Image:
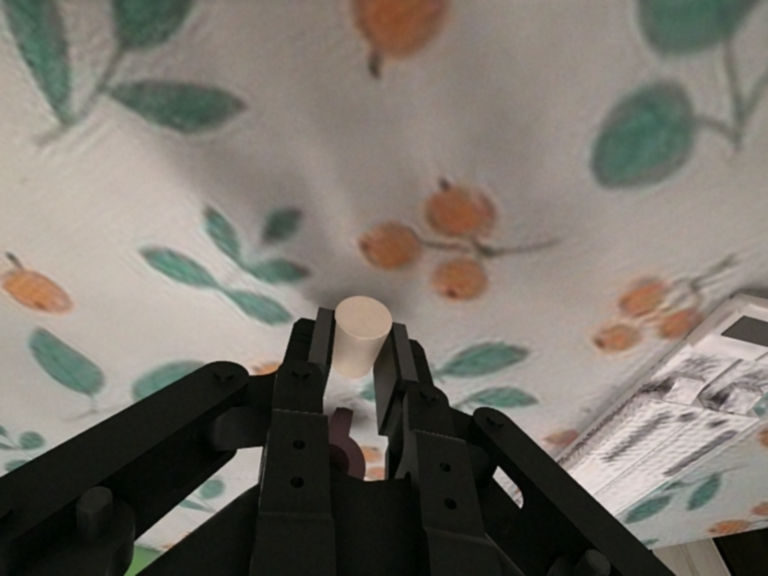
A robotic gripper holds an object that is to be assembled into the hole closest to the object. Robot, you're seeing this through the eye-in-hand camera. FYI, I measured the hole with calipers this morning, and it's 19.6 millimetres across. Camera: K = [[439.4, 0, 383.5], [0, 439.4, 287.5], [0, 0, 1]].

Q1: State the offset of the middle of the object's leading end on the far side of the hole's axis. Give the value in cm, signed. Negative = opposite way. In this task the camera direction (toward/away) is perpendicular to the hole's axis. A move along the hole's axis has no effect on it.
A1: 1.36
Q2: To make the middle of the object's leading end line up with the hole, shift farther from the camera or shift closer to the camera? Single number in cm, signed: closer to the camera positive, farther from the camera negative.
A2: 1.36
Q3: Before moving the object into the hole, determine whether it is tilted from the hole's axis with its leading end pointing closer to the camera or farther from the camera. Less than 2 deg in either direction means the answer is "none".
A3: Farther
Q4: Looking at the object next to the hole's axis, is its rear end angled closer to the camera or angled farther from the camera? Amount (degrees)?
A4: 3 deg closer
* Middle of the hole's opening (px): (327, 463)
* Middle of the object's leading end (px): (351, 362)
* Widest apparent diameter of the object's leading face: 42 px
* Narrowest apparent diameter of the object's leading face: 33 px
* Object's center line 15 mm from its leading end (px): (358, 337)
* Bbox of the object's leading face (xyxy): [330, 345, 371, 379]
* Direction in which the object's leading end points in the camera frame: [-0.21, 0.71, 0.67]
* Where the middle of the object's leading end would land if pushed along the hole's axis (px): (332, 436)
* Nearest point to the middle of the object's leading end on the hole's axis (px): (346, 391)
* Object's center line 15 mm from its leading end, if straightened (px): (358, 336)
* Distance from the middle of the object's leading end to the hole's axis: 1.36 cm
